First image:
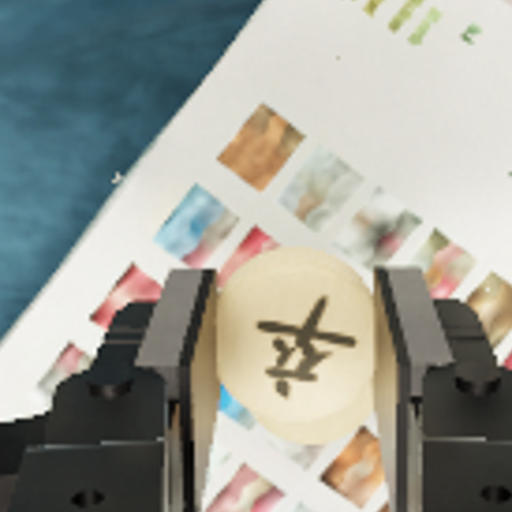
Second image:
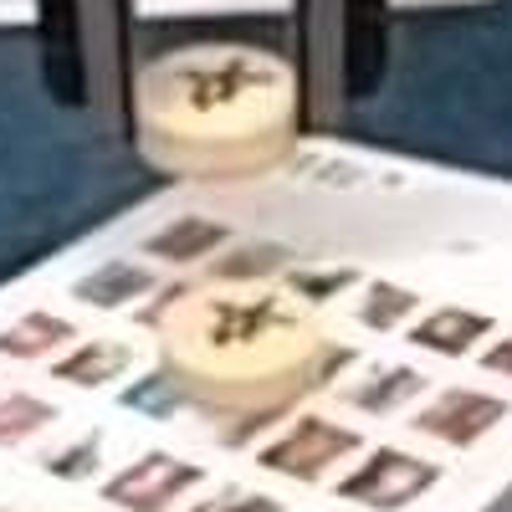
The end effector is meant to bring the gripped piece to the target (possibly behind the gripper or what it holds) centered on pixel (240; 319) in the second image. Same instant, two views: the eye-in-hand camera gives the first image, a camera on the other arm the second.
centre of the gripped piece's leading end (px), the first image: (295, 322)
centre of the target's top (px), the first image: (311, 380)
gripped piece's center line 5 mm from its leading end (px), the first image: (295, 334)
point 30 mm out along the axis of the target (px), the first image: (314, 445)
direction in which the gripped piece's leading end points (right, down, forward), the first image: [-0.02, -0.25, 0.97]
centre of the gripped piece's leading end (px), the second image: (217, 139)
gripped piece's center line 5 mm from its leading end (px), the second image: (216, 111)
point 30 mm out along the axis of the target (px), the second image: (234, 140)
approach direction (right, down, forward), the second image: [0.03, 0.90, 0.44]
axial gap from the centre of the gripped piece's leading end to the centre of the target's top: 21.7 mm
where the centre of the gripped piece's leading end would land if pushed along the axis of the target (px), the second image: (221, 262)
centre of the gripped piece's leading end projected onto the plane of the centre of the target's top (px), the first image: (296, 288)
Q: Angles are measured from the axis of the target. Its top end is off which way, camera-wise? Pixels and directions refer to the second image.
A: Toward the camera.
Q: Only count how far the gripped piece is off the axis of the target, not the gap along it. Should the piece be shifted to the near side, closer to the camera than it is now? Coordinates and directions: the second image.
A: Yes
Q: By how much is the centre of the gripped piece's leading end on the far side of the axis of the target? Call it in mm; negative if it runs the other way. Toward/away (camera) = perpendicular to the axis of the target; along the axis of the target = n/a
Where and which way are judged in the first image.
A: -16.8
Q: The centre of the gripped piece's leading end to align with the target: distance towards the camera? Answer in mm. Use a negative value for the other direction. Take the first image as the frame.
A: -16.8
